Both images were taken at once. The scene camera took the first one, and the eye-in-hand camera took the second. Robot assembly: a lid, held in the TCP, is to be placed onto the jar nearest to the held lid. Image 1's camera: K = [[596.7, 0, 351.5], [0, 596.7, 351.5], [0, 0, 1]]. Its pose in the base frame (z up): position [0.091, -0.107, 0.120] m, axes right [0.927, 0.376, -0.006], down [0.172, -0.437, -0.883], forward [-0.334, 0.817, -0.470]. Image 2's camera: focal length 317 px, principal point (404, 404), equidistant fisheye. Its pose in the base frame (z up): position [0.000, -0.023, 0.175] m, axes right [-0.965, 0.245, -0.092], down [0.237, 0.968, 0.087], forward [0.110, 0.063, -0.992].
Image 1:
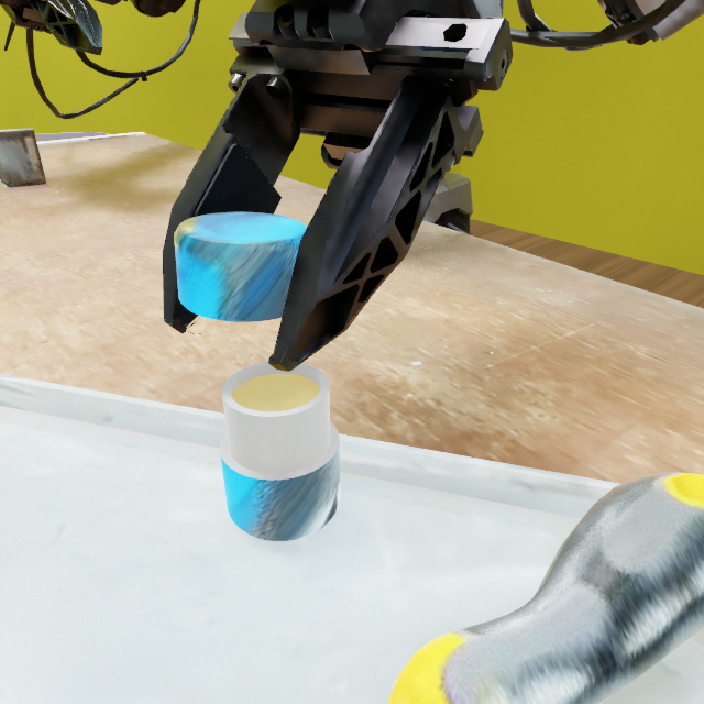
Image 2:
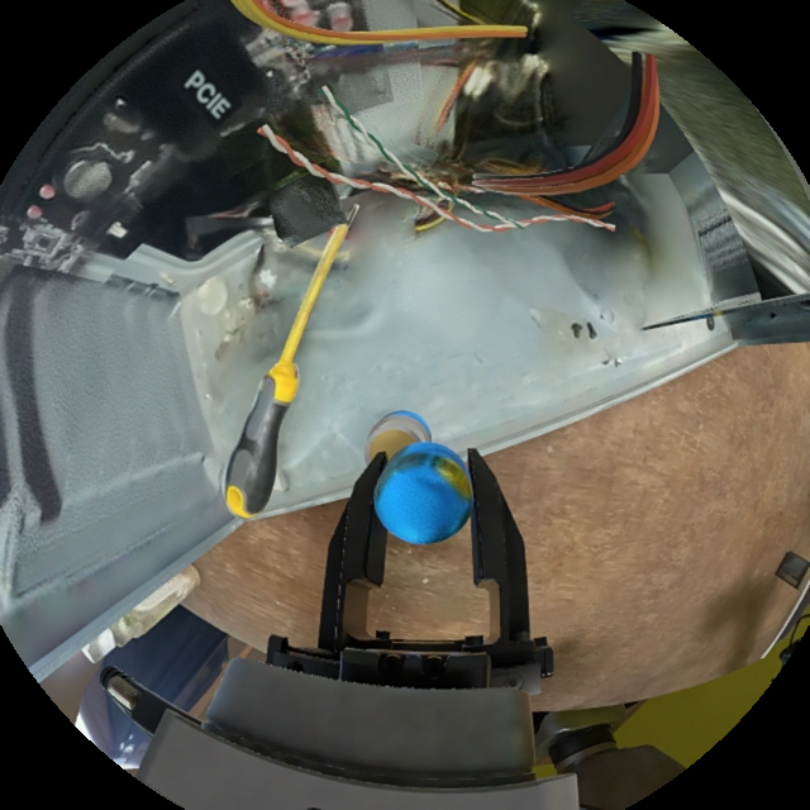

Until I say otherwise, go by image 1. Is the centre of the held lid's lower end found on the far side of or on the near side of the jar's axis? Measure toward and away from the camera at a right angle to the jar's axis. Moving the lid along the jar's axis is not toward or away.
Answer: far side
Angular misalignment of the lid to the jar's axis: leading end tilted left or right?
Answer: left
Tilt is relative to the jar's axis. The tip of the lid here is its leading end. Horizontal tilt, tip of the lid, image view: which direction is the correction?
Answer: Right
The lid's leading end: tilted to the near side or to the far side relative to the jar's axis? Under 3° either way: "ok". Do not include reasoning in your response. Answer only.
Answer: ok
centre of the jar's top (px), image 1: (276, 386)
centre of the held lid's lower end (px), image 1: (245, 297)
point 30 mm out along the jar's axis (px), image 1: (267, 275)
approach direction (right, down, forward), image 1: [0.01, 0.88, 0.47]
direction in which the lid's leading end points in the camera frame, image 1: [-0.05, 0.90, 0.44]
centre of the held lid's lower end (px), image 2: (426, 483)
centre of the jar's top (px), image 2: (394, 455)
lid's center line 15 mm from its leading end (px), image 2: (423, 500)
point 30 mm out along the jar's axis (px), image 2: (383, 476)
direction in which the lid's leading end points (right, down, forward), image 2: [0.12, -0.15, 0.98]
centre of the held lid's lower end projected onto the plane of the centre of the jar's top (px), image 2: (427, 469)
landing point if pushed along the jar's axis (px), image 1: (251, 361)
